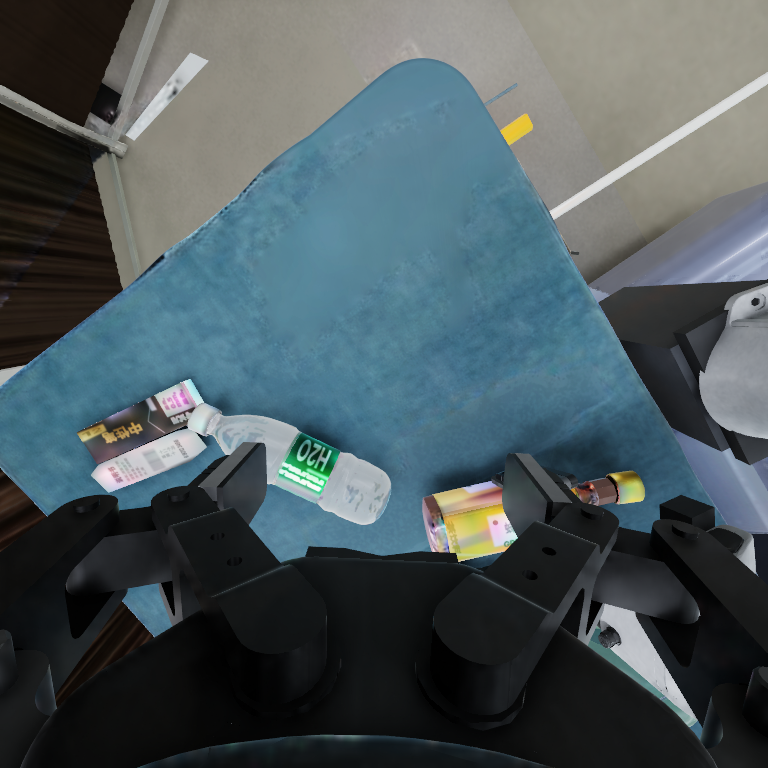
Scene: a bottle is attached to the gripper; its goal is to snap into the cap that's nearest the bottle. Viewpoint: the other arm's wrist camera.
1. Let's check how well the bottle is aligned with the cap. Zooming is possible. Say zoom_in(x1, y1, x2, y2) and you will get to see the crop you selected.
zoom_in(560, 450, 660, 550)
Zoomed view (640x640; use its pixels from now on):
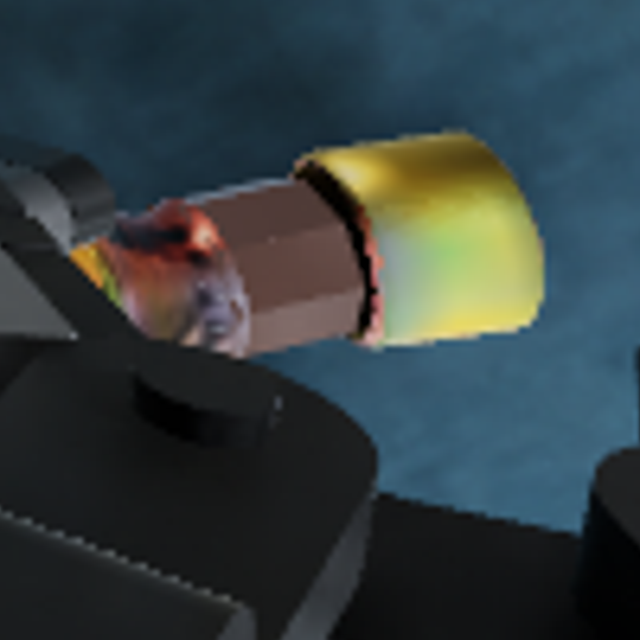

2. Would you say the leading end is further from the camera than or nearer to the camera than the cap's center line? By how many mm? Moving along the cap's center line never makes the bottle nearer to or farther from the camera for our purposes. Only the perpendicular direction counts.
Can't tell exactly from this view: somewhere between 9 mm nearer and 2 mm further. I'd look again from closer, or from another side.

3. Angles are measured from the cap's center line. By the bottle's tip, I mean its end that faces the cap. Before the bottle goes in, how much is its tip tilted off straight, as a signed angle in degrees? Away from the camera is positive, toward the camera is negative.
+7°

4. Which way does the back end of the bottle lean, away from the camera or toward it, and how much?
Toward the camera, 7 degrees.

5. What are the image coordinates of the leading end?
(311,254)

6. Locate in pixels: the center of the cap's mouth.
(330,250)

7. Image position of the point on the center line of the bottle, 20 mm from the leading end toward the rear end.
(201,278)

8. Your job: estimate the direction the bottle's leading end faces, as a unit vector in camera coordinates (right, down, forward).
[0.98, -0.20, 0.06]

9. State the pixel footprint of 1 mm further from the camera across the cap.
2.4

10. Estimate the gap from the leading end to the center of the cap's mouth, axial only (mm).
4

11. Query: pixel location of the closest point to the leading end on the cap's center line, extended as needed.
(306,253)

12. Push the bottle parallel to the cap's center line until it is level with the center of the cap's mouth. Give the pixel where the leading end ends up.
(335,250)
